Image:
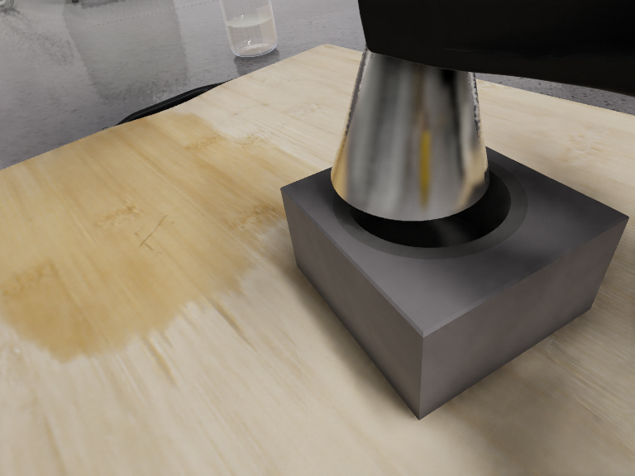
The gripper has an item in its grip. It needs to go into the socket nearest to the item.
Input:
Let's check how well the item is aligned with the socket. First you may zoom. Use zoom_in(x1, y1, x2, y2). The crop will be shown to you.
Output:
zoom_in(260, 20, 610, 370)
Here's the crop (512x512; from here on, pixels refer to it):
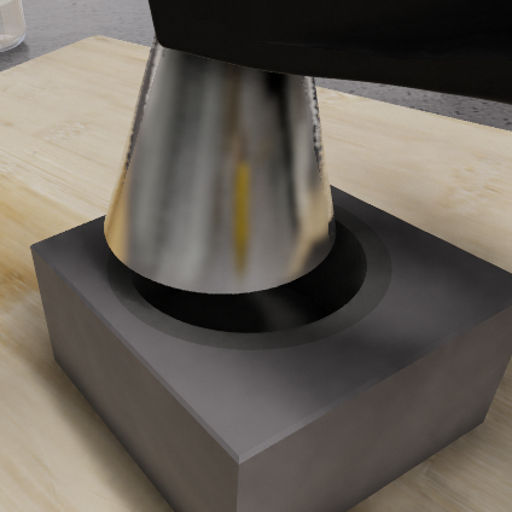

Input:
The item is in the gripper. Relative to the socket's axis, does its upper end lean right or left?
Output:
right

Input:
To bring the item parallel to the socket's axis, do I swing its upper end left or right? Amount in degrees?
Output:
3 deg left

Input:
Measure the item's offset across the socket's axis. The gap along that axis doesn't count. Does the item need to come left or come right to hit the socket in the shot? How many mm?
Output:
Right, 4.9 mm

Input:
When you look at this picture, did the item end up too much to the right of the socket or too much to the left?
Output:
left

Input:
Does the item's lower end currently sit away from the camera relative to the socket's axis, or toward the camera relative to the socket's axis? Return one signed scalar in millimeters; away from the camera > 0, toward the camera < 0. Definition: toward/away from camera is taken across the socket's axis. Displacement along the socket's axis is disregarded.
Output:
2.2

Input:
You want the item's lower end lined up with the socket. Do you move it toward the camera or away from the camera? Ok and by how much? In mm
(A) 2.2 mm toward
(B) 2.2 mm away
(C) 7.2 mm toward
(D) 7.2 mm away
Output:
A

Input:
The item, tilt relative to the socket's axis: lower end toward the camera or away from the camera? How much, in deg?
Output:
1 deg away
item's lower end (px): (216, 222)
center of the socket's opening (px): (242, 256)
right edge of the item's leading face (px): (335, 226)
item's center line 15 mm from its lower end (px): (221, 147)
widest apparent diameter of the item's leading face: 232 px
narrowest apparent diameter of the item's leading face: 128 px
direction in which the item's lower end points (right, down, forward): [0.08, 0.74, 0.67]
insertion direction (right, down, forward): [0.12, 0.76, 0.64]
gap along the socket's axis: 5.9 mm
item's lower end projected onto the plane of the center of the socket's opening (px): (216, 249)
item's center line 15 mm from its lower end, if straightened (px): (217, 146)
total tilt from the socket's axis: 3 deg
